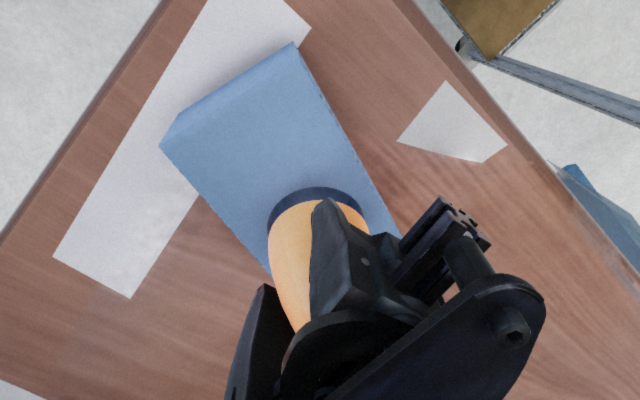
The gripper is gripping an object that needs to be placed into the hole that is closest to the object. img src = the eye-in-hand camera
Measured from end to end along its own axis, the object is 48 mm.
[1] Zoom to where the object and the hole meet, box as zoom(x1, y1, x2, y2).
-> zoom(230, 140, 440, 350)
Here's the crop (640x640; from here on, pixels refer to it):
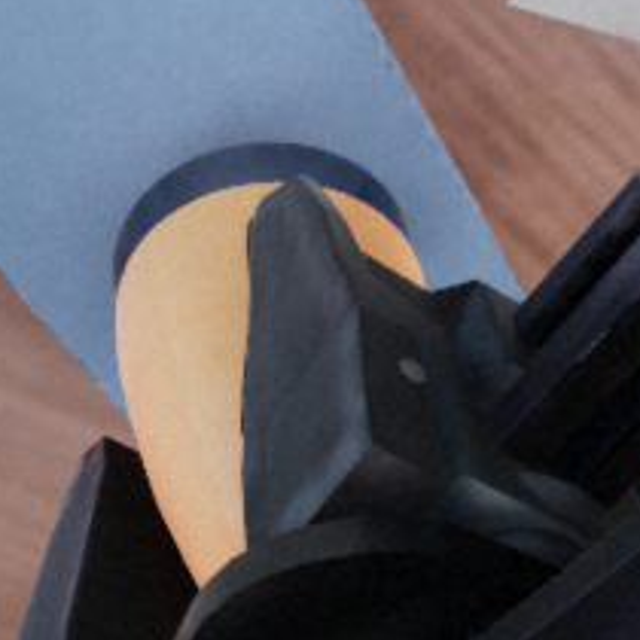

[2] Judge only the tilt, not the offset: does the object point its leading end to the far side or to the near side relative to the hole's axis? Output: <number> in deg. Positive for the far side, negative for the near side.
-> -1

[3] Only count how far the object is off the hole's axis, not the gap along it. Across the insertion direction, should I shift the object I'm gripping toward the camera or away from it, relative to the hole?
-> I should shift it away from the camera.

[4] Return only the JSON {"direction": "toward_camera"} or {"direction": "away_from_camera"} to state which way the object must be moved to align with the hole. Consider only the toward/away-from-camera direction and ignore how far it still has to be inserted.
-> {"direction": "away_from_camera"}

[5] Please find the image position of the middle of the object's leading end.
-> (270, 305)

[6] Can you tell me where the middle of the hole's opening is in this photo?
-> (263, 271)

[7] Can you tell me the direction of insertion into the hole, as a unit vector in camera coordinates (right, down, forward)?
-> [-0.12, -0.49, 0.86]

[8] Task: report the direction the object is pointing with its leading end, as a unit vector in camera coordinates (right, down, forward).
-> [-0.10, -0.51, 0.86]

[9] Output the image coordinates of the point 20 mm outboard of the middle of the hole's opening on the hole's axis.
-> (282, 368)

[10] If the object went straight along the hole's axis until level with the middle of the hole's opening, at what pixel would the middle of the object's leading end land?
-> (258, 247)
